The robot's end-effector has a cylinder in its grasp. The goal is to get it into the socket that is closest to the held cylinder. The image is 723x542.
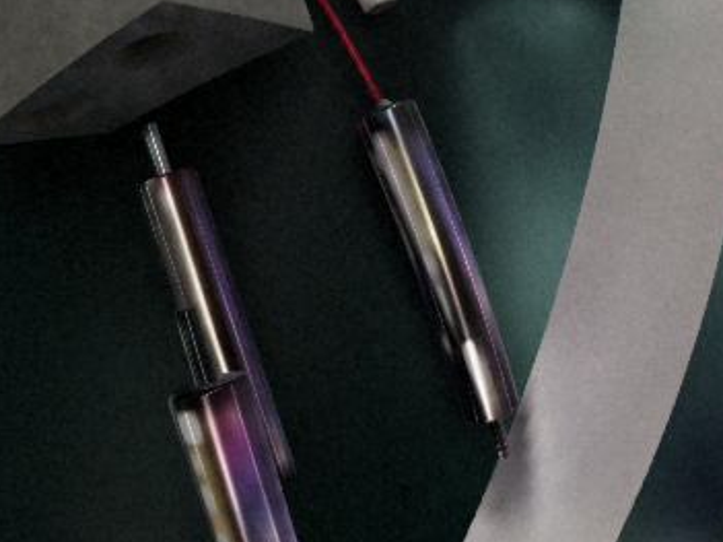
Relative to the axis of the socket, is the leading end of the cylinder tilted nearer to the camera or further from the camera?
further
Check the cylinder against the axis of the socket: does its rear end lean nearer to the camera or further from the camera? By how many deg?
nearer, 4 degrees
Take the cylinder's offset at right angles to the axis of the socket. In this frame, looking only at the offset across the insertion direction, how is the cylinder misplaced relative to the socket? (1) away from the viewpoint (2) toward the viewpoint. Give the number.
1
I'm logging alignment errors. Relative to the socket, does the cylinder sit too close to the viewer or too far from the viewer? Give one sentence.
It sits too far from the viewer.
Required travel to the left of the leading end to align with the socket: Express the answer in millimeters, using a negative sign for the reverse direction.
-5.4
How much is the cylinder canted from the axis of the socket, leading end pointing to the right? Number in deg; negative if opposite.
0
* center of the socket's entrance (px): [154, 51]
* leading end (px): [184, 308]
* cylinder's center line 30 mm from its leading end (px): [249, 514]
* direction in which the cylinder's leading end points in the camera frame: [-0.28, -0.95, -0.10]
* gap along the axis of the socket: 33.6 mm
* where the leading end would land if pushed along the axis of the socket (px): [116, 70]
